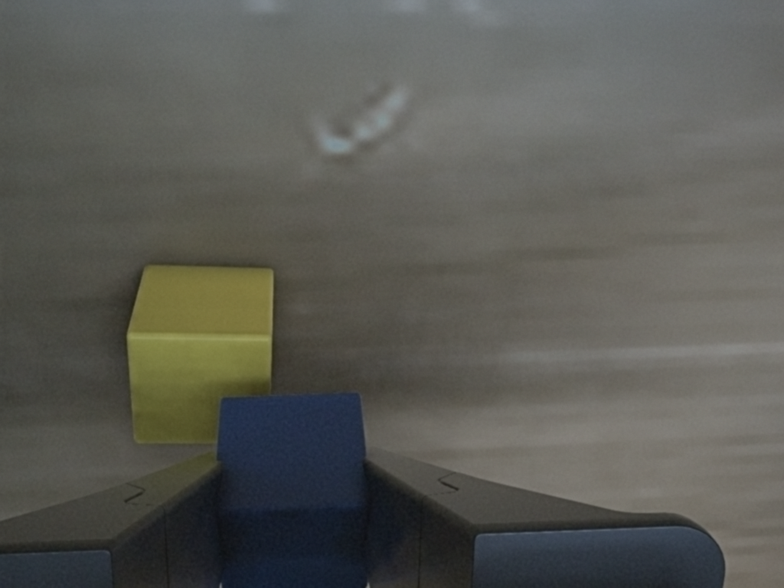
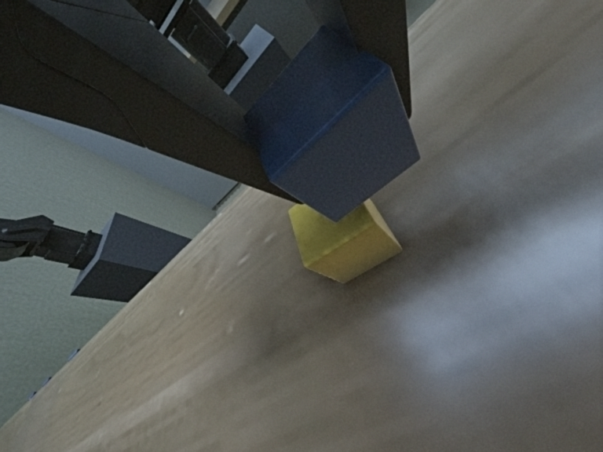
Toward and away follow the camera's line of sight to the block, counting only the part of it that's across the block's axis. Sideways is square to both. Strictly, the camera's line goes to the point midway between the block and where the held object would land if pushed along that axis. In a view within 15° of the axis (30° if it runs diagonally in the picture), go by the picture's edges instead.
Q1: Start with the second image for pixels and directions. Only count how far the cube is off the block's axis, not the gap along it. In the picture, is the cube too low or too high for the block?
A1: It's too high in the picture.
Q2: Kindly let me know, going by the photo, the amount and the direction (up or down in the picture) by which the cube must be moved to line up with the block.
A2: Down, 17 mm
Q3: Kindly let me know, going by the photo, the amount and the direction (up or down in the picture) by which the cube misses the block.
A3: Up, 17 mm
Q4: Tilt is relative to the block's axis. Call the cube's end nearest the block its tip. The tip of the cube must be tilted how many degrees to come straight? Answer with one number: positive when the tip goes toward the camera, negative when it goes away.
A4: +7°
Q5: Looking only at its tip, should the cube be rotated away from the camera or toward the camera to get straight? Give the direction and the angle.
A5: Toward the camera, 7°
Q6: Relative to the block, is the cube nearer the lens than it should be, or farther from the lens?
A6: Nearer
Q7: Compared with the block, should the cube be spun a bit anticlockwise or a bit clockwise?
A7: clockwise
